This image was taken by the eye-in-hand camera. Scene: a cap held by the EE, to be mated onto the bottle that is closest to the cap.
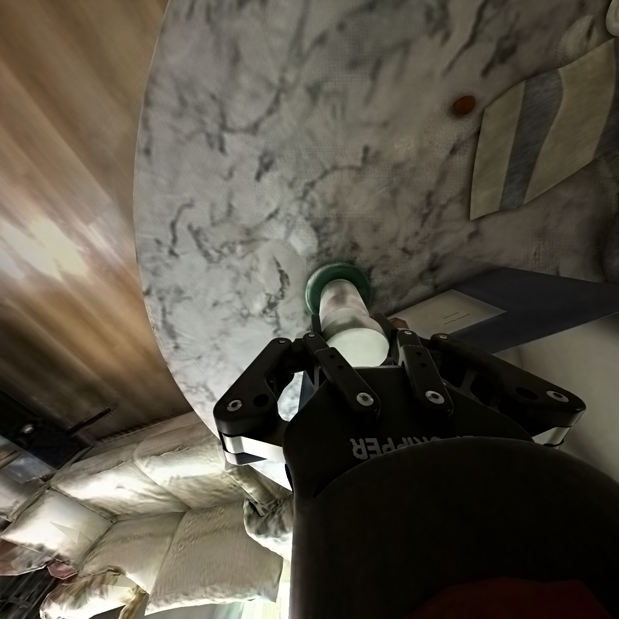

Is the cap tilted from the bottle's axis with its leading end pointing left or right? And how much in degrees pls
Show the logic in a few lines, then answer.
Leading end at [350, 341]
10 mm back along its center line: [353, 350]
If it were straight, that would be at [352, 348]
The difference has a component of 0.8 px right
At about 1.4 px/mm, that's 0.8 / 1.4 = 0.6 mm
Its rear end leans asin(0.6 / 10) = 3° that way, so its leading end points left
Final answer: Left, 3 deg
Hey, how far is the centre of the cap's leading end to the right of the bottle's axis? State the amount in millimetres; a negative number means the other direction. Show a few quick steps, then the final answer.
Leading end at [350, 341], bottle at [345, 330]
Gap along the axis ≈ 17.6 mm
Pushed straight on, it lands at [348, 330]
Its miss has a component of 2.7 px right
Scale that way ≈ 1.18 px/mm
Offset = 2.7 / 1.18 = 2.3 mm
Final answer: +2.3
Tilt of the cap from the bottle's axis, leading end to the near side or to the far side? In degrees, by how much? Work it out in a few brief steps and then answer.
Leading end at [350, 341]
10 mm back along its center line: [353, 350]
If it were straight, that would be at [352, 348]
The difference has a component of 2.3 px to the far side
At about 1.15 px/mm, that's 2.3 / 1.15 = 2.0 mm
Its rear end leans asin(2.0 / 10) = 12° that way, so its leading end points to the near side
Final answer: Near side, 12 deg
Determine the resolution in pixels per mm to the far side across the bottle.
1.0
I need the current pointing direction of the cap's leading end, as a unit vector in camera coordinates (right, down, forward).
[-0.02, -0.55, 0.84]
